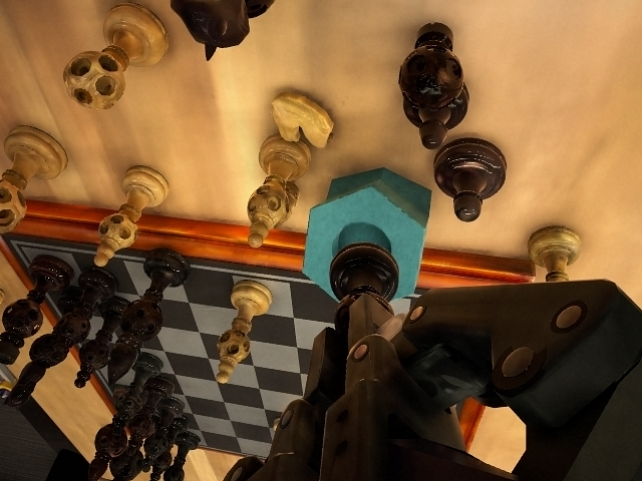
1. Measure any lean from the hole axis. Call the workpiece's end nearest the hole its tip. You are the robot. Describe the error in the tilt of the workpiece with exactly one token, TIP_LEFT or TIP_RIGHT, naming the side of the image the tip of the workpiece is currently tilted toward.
TIP_LEFT
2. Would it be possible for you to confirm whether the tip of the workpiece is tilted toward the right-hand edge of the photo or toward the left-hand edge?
It is tilted toward the left-hand edge.
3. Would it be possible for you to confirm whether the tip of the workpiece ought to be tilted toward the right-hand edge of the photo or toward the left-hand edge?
It ought to be tilted toward the right-hand edge.
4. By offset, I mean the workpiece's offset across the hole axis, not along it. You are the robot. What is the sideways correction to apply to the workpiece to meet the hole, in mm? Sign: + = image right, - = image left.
-9.0 mm
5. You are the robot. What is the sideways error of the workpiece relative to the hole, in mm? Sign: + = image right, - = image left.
+9.0 mm
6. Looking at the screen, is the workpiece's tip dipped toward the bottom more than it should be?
No
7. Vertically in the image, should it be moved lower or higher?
Lower
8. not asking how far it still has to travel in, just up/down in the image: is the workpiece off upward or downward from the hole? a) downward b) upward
b
